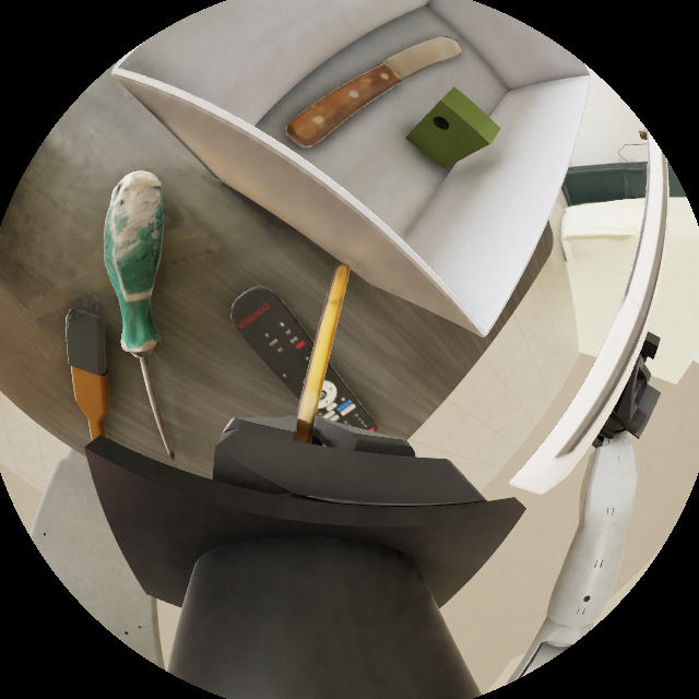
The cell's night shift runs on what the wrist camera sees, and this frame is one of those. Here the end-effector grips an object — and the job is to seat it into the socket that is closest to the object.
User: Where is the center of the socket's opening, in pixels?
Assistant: [441, 123]
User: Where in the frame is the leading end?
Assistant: [344, 264]
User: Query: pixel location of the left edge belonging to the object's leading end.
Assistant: [337, 262]
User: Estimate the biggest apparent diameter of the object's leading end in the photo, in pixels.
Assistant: 14 px
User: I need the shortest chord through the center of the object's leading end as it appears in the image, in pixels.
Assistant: 3 px
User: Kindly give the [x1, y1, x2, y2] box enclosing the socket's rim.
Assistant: [433, 116, 449, 129]
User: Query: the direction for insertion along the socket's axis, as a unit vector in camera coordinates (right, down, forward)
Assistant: [0.55, -0.82, -0.18]
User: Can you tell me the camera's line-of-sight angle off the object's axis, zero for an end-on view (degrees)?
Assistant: 78°
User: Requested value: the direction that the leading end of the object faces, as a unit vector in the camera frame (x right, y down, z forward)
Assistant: [0.25, -0.96, -0.11]
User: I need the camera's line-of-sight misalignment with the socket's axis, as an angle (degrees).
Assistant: 47°
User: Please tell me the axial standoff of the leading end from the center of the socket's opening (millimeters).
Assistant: 112.7 mm
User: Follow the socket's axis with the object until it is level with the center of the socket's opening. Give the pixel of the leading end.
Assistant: [446, 126]
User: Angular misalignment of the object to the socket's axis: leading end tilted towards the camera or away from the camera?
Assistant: Away
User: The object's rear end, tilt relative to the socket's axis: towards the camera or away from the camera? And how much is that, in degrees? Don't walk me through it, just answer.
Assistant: Towards, 8°
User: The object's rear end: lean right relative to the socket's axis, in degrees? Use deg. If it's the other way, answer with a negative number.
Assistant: +18
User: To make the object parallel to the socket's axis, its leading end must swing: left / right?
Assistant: Right
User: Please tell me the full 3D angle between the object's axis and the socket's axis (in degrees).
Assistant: 19°
